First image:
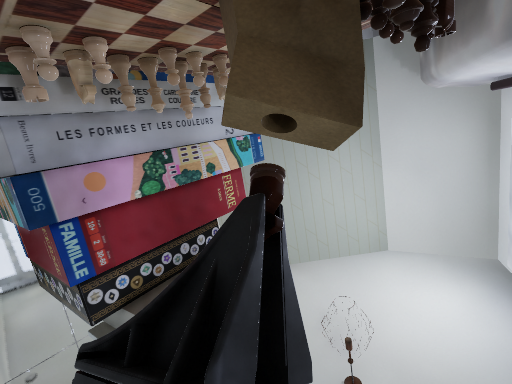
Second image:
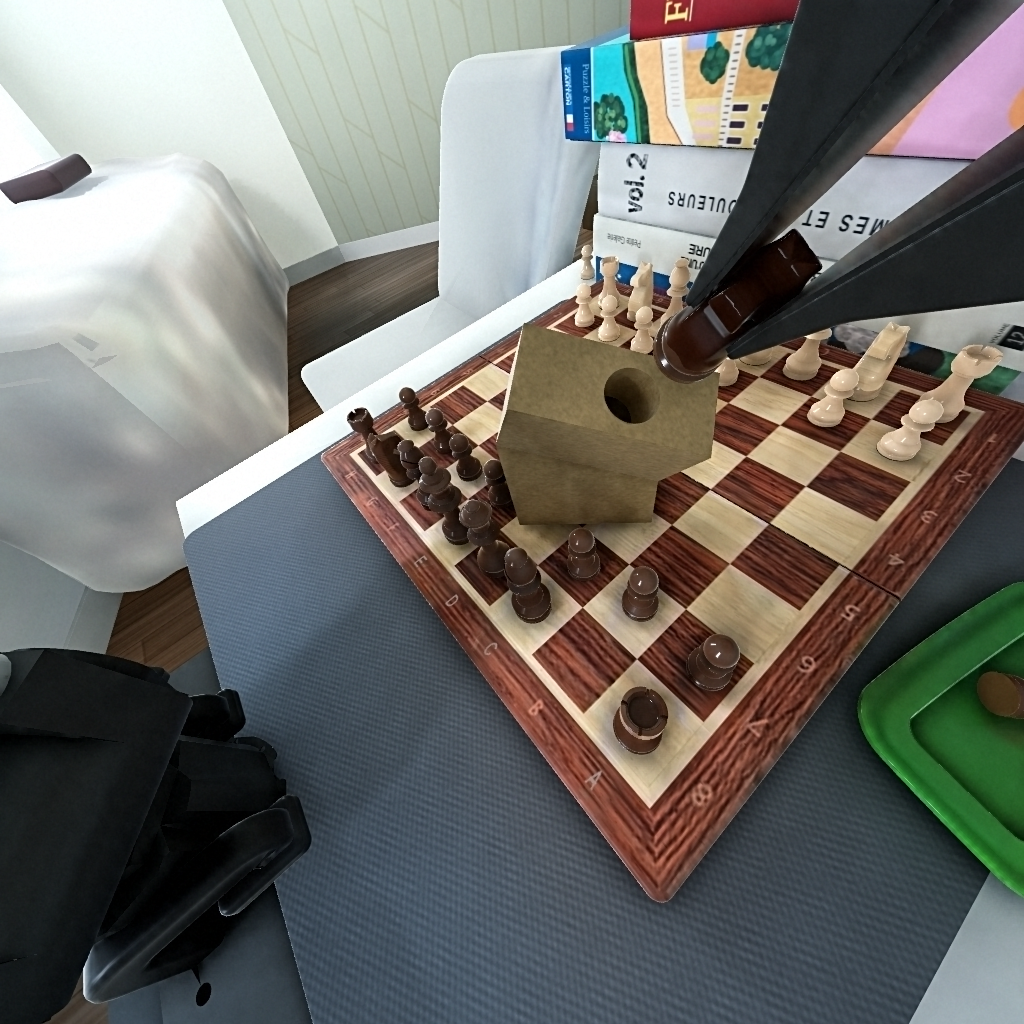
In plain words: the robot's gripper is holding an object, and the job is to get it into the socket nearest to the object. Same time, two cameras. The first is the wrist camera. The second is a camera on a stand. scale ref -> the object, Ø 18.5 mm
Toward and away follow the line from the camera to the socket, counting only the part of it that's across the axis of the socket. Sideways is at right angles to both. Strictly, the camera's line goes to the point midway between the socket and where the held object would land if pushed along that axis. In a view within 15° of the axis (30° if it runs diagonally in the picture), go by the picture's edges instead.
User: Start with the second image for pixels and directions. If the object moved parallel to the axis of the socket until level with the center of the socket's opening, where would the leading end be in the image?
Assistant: [638, 395]
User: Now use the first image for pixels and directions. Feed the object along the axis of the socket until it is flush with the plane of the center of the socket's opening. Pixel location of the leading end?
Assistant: [274, 123]
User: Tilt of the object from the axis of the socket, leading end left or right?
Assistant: left
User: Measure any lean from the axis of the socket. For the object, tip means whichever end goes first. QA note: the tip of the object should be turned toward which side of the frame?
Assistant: Right
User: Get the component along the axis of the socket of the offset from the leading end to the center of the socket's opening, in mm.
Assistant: 28 mm
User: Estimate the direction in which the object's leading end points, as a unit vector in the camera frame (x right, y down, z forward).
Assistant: [0.07, -0.92, 0.40]
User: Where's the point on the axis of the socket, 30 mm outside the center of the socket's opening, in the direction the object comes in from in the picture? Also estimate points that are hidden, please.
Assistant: [271, 175]
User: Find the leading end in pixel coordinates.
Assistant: [267, 171]
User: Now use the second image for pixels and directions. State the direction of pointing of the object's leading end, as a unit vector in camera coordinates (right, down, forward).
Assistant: [-0.06, 0.02, 1.00]
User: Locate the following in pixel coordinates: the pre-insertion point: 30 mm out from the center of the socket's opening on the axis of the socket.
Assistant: [681, 346]
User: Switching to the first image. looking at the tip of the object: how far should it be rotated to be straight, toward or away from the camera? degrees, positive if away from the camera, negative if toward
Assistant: -7°
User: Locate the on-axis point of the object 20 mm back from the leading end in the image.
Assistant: [265, 208]
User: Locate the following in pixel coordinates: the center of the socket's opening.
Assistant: [278, 123]
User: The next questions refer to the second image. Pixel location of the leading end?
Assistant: [685, 349]
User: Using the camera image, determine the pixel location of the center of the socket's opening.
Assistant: [632, 395]
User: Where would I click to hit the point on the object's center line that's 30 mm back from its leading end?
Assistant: [763, 284]
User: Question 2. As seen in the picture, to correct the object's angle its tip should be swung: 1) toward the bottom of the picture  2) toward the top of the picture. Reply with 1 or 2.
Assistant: 1
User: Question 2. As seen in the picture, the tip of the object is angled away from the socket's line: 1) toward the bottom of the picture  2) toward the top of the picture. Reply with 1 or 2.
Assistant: 2
